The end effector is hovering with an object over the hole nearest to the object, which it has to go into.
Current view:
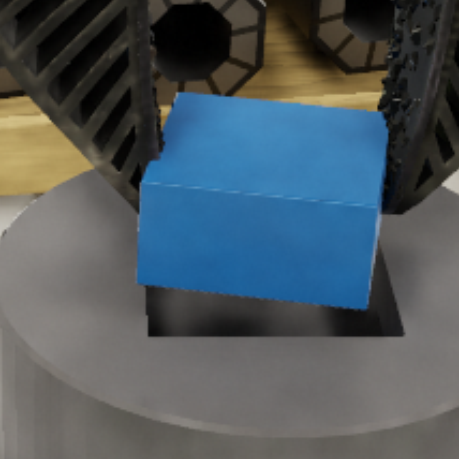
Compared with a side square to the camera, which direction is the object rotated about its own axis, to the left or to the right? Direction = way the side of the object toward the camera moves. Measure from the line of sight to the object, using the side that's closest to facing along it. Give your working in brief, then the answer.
Across its lower end, its midline runs from (154,234) to (374,259)
Square to the camera, that would run from (153,238) to (375,254)
So it's rolled about 5° to the left
Final answer: Left
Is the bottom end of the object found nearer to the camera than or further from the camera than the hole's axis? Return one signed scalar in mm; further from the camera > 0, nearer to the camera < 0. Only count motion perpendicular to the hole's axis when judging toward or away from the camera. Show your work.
Lower end at (264,246), hole at (265,270)
Gap along the axis ≈ 3.8 mm
Pushed straight in, it lands at (261,277)
Its miss has a component of 7.2 px nearer to the camera
Scale that way ≈ 4.72 px/mm
Offset = 7.2 / 4.72 = 1.5 mm
Final answer: -1.5
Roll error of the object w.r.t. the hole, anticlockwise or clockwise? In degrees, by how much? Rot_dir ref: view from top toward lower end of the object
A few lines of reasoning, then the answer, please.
Across its lower end, its midline runs from (154,234) to (374,259)
Matched to the hole, that would run from (153,245) to (374,248)
So it's rolled about 12° clockwise
Final answer: Clockwise, 12°
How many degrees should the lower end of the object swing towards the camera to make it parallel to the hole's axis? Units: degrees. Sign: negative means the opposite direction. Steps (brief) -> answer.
Lower end at (264,246)
10 mm back along its center line: (270,162)
If it were straight, that would be at (269,164)
The difference has a component of 2.6 px further from the camera
At about 4.47 px/mm, that's 2.6 / 4.47 = 0.6 mm
Its top leans asin(0.6 / 10) = 3° that way, so its lower end points nearer to the camera
Final answer: -3
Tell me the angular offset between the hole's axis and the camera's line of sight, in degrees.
59°
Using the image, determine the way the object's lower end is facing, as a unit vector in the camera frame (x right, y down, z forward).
[-0.03, 0.85, 0.53]
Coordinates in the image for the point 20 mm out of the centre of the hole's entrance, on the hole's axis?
(277,105)
